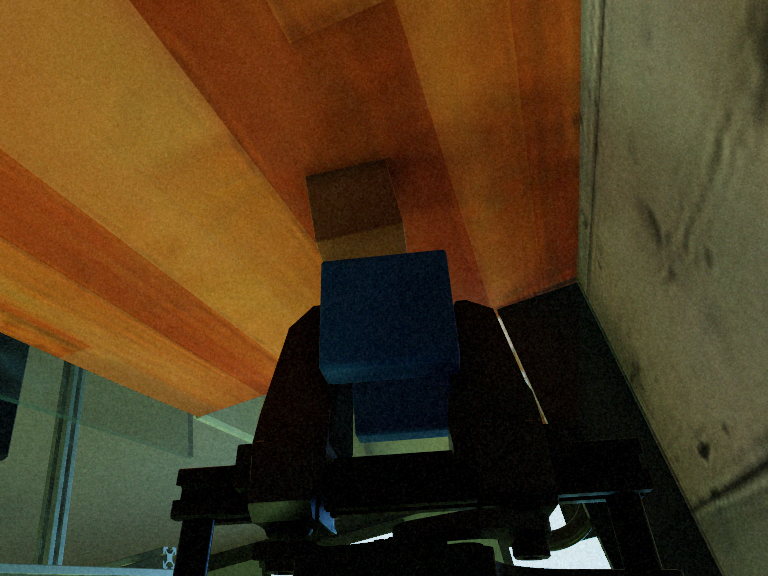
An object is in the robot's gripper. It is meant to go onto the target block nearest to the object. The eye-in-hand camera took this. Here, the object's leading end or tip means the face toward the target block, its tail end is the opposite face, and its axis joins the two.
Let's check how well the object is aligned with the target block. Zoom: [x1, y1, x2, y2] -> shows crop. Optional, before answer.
[150, 50, 550, 450]
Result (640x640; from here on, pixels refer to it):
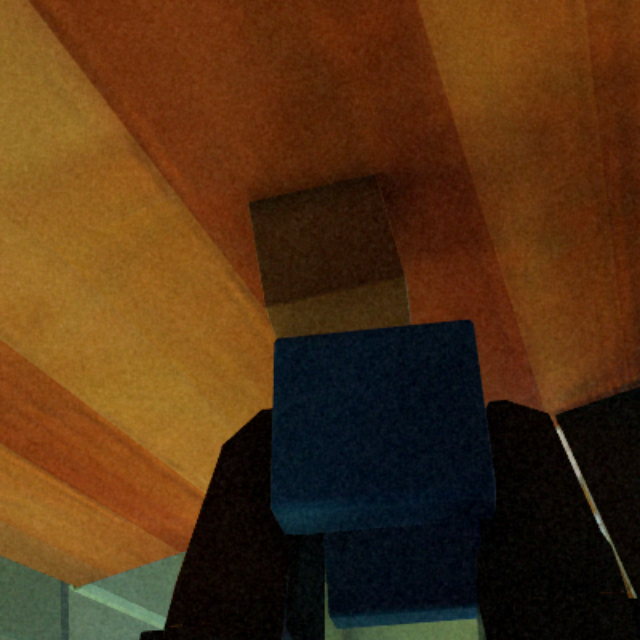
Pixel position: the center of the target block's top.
[345, 334]
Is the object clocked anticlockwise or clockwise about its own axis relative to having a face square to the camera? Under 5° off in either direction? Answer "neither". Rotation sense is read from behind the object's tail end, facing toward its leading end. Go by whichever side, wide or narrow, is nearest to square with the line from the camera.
neither
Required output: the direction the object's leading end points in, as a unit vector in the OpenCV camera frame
[-0.05, -0.85, 0.53]
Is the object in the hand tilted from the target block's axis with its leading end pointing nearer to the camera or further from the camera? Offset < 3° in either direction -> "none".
none
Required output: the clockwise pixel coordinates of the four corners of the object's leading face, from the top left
[272, 335], [473, 315], [474, 484], [332, 497]
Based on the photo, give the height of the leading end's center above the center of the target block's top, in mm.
31.3 mm
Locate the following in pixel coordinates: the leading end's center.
[390, 422]
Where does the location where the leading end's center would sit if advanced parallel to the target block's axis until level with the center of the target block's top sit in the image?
[357, 289]
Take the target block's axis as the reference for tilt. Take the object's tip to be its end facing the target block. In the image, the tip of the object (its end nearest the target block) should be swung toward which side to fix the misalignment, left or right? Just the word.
left
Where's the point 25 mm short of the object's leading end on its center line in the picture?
[399, 557]
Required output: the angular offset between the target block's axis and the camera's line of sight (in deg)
54°
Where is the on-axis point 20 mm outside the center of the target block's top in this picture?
[363, 413]
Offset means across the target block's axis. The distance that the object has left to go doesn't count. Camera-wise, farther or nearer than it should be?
Nearer
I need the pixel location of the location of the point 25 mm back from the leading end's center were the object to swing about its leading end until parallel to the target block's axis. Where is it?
[422, 552]
